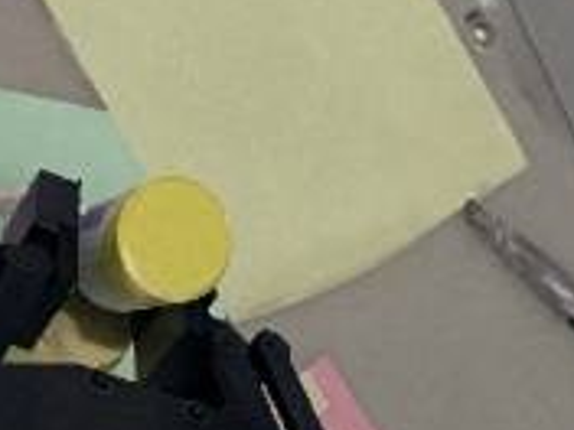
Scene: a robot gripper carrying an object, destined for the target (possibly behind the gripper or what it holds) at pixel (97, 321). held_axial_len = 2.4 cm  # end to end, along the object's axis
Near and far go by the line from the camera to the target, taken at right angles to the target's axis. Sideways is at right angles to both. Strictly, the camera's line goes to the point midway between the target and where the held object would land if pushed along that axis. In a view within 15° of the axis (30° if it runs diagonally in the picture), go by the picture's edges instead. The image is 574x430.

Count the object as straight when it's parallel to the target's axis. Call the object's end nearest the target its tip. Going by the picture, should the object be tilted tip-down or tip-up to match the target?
tip-down
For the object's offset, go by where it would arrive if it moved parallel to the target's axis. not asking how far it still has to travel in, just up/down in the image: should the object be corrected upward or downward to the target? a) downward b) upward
a
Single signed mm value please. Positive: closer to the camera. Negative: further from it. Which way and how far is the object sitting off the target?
-4.8
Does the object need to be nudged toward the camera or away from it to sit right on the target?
Toward it
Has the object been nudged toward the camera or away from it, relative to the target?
Away from it
